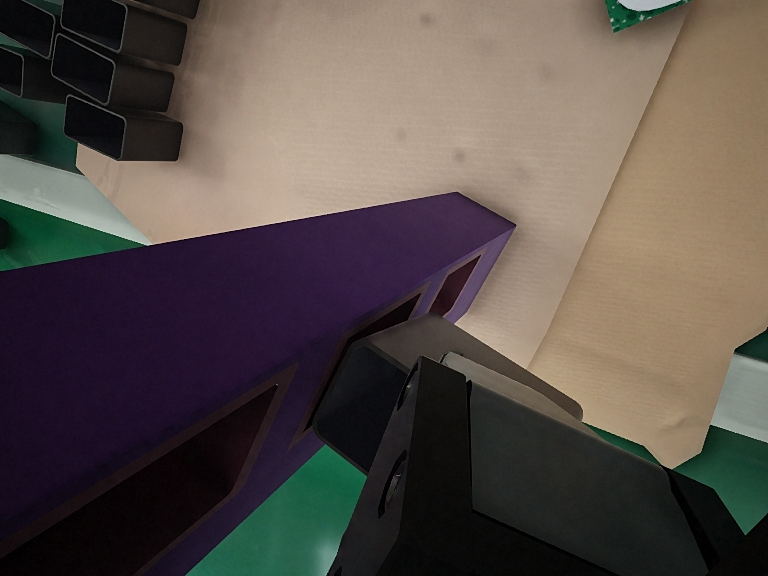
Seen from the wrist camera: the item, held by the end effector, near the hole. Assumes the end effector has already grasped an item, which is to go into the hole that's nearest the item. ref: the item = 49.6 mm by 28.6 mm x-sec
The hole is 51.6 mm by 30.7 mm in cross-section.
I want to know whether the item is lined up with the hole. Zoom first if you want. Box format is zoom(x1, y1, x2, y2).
zoom(170, 200, 480, 510)
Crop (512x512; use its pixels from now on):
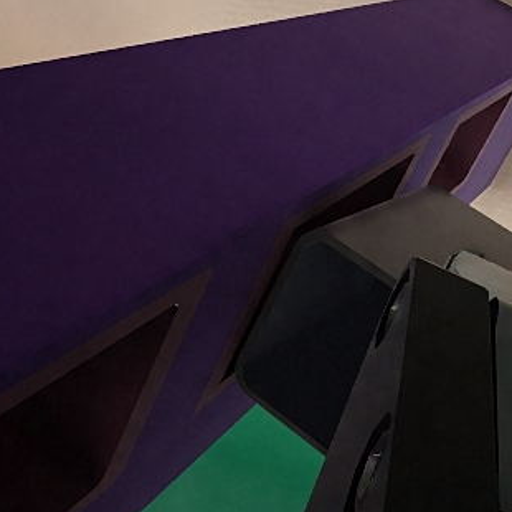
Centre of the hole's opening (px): [328, 255]
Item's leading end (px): [338, 265]
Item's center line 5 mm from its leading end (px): [362, 282]
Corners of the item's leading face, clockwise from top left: [304, 225], [423, 180], [362, 294], [228, 375]
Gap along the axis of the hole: 3.4 mm
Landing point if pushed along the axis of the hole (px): [321, 254]
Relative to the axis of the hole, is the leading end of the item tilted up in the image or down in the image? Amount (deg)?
Up, 1°
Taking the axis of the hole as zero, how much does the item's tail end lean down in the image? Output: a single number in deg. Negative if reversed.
1
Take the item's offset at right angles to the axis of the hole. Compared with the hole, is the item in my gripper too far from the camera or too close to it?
It's too close to the camera.
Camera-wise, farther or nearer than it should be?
Nearer
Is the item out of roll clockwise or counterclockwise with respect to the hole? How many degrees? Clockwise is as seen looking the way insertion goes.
Clockwise, 6°
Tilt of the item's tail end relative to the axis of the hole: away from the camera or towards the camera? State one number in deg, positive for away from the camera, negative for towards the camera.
-4
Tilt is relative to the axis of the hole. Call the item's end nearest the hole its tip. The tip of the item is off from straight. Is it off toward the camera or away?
away
